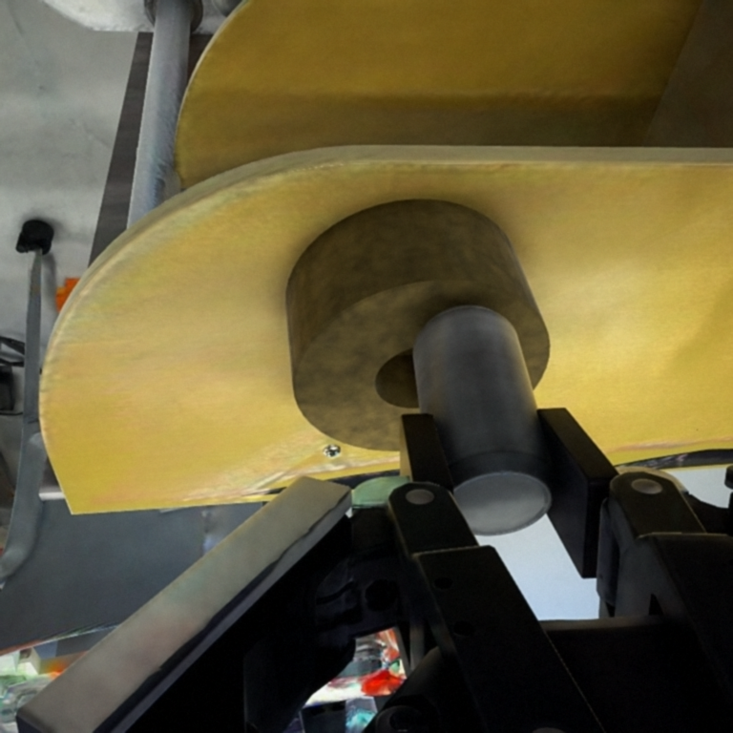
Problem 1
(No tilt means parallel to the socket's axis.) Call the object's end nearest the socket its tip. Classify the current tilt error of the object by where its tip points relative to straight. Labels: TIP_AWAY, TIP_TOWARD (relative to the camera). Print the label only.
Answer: TIP_AWAY
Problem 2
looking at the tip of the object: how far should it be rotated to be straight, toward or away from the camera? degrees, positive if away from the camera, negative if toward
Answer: -7°
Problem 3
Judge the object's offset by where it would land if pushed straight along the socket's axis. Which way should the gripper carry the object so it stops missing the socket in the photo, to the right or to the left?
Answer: It should carry it to the left.
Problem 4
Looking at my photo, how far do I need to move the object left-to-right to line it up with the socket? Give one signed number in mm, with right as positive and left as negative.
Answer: -14 mm
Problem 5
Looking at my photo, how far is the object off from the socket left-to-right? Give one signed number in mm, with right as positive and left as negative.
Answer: +14 mm
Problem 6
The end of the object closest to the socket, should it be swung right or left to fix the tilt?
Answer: It should be swung left.
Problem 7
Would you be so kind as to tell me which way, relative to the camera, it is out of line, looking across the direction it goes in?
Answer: Toward the camera
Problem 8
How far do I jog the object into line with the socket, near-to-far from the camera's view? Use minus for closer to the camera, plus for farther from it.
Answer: +19 mm
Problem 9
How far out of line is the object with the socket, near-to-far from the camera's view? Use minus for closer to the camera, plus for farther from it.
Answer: -19 mm
